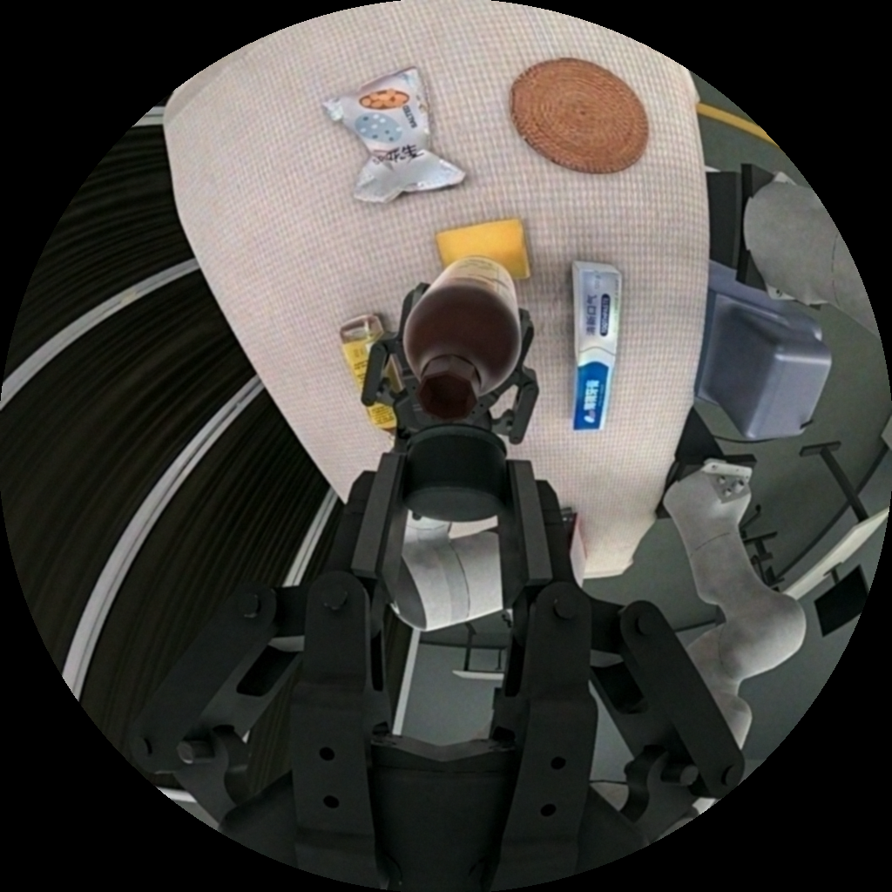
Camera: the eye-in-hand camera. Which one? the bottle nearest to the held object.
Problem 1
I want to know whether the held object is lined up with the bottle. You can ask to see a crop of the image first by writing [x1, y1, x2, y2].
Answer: [350, 280, 600, 530]
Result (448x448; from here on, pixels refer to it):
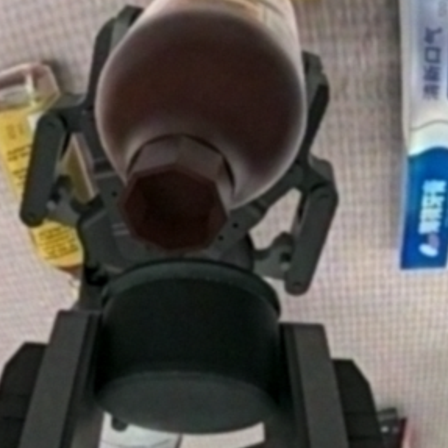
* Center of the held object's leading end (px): [191, 308]
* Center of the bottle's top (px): [171, 211]
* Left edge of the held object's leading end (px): [102, 298]
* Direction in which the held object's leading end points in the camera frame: [0.07, -0.86, 0.51]
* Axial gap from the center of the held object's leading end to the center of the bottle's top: 29.8 mm
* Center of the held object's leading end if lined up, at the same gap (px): [147, 310]
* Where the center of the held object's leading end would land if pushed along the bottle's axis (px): [207, 208]
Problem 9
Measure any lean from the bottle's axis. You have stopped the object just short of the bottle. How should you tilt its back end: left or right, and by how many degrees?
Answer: Left, 6.3°
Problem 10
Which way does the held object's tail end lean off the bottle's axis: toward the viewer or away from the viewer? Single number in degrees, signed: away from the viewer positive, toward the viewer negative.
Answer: 15.4
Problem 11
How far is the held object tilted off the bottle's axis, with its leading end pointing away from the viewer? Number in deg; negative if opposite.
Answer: -15.4
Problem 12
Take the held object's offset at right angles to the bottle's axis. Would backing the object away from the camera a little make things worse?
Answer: No
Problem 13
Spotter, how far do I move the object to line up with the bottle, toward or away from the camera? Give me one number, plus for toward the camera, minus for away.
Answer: -2.6 mm
